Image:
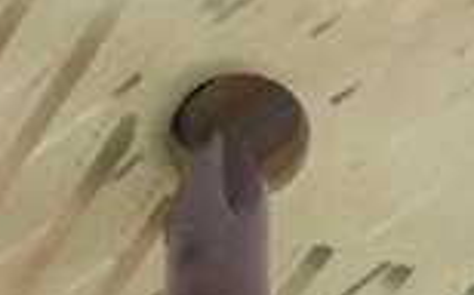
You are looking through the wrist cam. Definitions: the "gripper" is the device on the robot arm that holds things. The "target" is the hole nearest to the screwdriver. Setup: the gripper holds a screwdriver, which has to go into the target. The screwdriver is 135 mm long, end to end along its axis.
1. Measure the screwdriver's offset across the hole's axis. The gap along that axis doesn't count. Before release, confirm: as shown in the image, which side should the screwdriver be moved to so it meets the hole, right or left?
Right

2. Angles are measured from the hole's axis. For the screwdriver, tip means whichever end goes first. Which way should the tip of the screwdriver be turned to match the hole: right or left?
Left

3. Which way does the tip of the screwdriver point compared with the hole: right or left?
Right

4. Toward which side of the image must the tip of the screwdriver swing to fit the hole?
Left

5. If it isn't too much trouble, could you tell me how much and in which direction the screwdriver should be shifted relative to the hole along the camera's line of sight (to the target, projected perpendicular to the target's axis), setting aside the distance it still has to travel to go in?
1.5 mm away from the camera

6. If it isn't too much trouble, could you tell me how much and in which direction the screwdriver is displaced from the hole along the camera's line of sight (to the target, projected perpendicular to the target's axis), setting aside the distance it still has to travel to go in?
1.5 mm toward the camera
